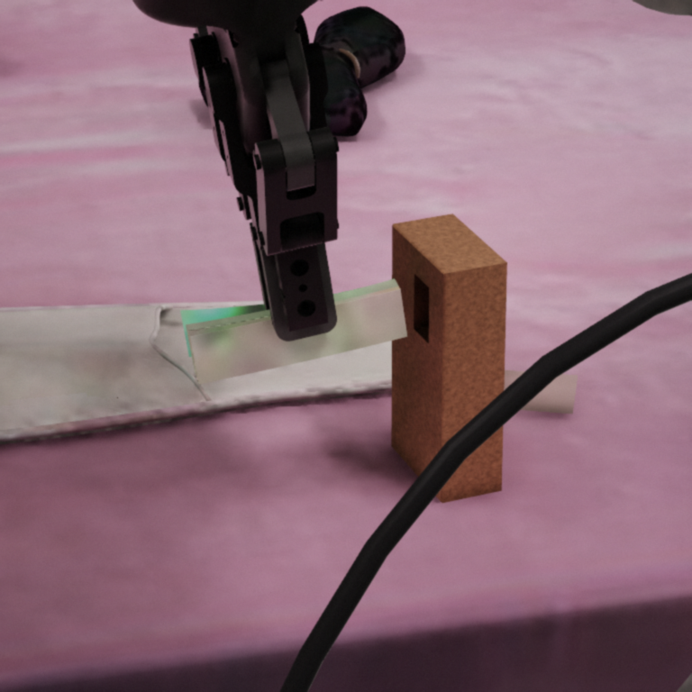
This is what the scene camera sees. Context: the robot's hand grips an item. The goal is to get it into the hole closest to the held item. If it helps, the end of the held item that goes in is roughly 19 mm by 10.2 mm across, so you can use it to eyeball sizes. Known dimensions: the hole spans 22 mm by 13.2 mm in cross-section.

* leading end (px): (401, 307)
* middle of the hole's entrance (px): (421, 308)
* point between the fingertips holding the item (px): (299, 304)
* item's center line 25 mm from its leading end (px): (332, 322)
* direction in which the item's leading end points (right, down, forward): [0.97, -0.21, 0.11]
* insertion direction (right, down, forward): [0.93, -0.17, 0.34]
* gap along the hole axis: 7.3 mm
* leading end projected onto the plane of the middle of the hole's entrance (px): (419, 304)
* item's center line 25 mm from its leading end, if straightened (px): (335, 319)
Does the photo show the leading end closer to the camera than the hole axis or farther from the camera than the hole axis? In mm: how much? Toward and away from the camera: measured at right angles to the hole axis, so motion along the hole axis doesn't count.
0.7 mm farther
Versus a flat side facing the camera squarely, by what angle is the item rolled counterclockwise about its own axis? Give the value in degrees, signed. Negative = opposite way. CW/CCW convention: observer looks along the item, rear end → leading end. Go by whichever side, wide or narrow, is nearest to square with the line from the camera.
-27
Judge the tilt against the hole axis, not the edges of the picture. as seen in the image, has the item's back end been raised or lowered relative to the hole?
it's been lowered.
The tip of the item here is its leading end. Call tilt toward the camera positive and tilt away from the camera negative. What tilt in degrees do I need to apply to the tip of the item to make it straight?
-13°
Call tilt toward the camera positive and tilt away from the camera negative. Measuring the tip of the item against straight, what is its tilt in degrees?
+13°
